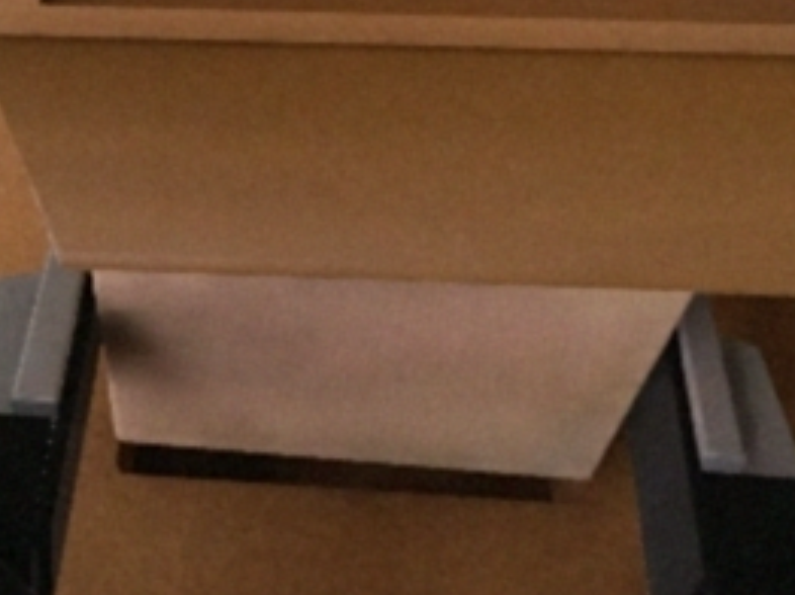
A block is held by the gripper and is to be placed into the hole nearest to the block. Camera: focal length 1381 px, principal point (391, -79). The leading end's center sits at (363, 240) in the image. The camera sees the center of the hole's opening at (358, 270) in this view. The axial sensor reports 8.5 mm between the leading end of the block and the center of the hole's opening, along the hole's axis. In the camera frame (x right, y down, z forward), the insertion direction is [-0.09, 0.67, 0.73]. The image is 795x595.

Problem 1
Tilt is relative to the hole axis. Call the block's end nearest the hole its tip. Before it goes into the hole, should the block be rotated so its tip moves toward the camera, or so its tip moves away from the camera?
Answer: It should be rotated so its tip moves toward the camera.
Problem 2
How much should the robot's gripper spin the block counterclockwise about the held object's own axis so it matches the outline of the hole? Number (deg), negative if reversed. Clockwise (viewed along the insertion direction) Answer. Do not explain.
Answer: 0
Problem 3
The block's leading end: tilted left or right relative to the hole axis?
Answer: left
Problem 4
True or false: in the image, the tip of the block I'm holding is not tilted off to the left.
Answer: False
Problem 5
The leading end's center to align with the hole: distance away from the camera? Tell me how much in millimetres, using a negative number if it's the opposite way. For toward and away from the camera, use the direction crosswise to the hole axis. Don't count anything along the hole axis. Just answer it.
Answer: 0.1
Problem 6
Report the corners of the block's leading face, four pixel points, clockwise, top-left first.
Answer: (175, 39), (562, 71), (590, 481), (113, 452)
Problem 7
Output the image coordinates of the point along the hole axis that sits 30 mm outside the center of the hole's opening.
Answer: (376, 150)
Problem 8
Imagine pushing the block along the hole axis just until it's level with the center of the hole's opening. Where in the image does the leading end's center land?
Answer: (359, 271)
